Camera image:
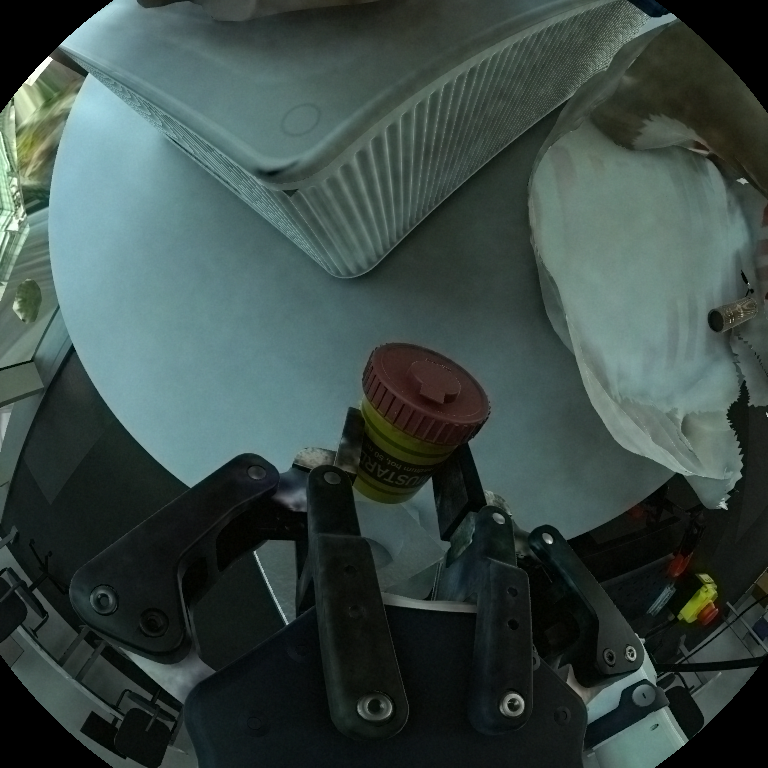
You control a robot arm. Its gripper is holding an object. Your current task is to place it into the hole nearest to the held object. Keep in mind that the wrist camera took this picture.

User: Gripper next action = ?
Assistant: Tilt the object's rear end 15° left and 5° away from the camera, pivoting on its leading end. Shift the object 7.9 mm left and 11.0 mm towards the camera. Then guide it straight in.
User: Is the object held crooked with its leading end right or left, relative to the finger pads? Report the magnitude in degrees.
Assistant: left, 1°
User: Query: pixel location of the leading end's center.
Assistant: (381, 471)
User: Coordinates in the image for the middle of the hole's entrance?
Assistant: (358, 534)
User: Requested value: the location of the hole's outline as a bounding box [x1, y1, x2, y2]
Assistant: [313, 501, 403, 572]
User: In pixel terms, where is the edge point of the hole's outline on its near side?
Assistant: (353, 572)
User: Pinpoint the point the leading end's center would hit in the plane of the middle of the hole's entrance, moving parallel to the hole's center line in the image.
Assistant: (375, 519)
